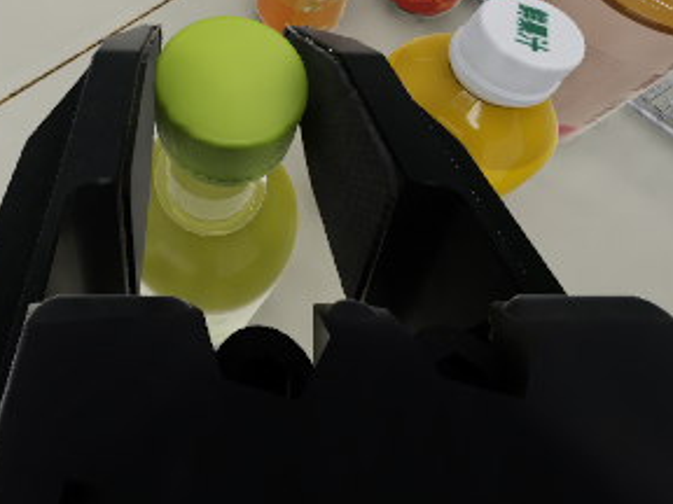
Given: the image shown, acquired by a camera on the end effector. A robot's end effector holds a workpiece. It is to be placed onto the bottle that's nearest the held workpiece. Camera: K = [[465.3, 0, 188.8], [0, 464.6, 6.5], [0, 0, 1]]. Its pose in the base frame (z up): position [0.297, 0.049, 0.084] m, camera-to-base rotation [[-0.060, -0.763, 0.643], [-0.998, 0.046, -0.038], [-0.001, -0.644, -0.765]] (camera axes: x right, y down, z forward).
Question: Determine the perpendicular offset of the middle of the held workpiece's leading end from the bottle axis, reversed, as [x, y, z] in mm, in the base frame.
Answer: [2.1, 1.2, 0.0]
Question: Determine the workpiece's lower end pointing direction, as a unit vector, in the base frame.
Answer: [0.00, 0.01, -1.00]
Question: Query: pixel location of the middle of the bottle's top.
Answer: x=213, y=151
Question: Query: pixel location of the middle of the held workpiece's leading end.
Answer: x=224, y=118
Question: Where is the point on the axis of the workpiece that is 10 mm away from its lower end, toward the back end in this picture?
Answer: x=227, y=94
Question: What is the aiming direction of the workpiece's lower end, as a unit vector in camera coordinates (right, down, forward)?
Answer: [-0.01, 0.64, 0.77]
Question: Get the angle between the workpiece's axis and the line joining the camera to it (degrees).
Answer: 27
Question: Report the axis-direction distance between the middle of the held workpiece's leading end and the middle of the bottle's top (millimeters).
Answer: 22.4
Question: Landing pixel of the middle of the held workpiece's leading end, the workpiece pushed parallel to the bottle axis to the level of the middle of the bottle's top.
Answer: x=219, y=159
